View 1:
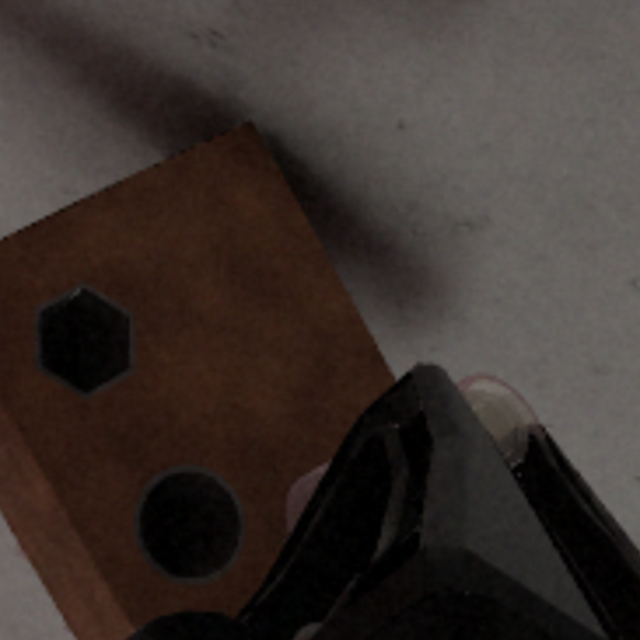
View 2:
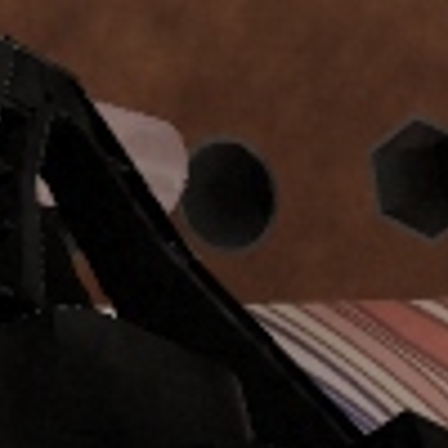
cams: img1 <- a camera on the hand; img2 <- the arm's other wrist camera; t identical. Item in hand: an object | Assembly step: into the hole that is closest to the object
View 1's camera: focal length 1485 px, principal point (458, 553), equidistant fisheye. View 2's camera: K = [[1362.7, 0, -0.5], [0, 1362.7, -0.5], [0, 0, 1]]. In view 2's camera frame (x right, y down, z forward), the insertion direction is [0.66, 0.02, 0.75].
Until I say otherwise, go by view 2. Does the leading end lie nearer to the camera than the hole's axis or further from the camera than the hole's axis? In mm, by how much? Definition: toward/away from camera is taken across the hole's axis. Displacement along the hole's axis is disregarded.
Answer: nearer, 7 mm
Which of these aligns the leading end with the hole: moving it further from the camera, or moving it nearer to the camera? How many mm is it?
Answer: further, 7 mm
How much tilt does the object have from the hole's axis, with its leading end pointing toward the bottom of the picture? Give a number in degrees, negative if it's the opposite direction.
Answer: 14.8
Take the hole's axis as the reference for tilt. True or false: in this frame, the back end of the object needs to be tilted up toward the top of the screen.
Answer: False
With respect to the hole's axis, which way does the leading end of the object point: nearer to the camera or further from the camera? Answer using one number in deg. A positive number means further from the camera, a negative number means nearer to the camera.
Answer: -5.3
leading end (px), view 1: (329, 523)
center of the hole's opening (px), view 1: (190, 524)
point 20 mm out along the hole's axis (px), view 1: (242, 508)
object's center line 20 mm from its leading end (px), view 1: (417, 474)
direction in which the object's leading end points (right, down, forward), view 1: [-0.65, 0.31, 0.70]
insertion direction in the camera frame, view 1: [-0.54, 0.10, 0.84]
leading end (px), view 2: (146, 171)
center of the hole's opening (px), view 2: (225, 195)
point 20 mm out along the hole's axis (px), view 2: (153, 207)
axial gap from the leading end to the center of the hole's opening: 31 mm
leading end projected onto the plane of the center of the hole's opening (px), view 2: (260, 157)
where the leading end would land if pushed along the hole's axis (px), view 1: (239, 546)
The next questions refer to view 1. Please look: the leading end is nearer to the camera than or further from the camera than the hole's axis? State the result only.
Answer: further
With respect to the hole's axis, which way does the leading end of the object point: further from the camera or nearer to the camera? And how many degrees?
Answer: nearer, 12.6°
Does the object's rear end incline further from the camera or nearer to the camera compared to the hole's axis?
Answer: further
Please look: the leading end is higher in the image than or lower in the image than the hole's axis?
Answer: lower
